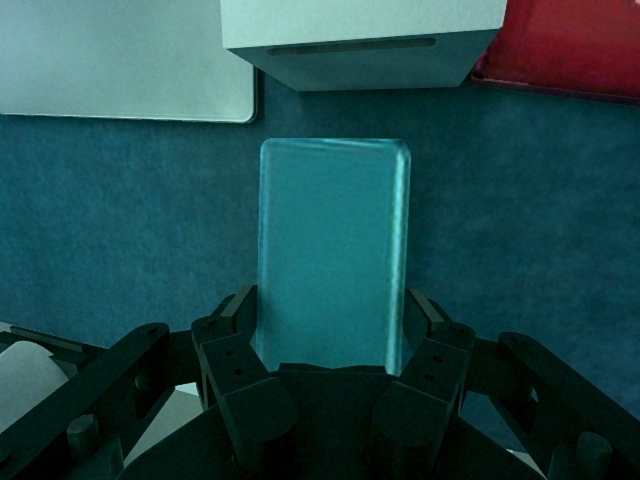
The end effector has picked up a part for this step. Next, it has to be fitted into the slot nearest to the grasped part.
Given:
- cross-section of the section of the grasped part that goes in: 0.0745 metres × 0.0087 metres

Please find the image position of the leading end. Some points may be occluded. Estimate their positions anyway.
[333, 138]
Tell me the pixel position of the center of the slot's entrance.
[344, 47]
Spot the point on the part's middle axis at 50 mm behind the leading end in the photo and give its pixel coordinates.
[333, 240]
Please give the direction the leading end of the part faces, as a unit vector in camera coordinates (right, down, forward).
[-0.01, -1.00, -0.07]
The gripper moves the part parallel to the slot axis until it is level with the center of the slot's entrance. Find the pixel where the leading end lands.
[337, 49]
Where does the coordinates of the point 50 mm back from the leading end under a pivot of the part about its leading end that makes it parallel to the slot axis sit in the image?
[329, 236]
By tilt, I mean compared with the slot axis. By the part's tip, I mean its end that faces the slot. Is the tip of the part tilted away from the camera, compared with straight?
Yes
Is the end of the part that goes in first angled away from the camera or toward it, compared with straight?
away
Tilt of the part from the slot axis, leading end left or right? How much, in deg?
left, 3°
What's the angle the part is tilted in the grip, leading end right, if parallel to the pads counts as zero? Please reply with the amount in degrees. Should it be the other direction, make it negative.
-1
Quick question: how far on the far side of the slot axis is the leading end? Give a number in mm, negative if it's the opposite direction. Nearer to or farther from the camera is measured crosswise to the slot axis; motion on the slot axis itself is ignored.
2
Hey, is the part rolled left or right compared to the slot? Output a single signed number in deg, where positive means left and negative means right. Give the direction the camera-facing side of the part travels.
-15
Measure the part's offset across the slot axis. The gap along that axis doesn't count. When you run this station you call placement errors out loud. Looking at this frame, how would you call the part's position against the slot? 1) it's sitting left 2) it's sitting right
1
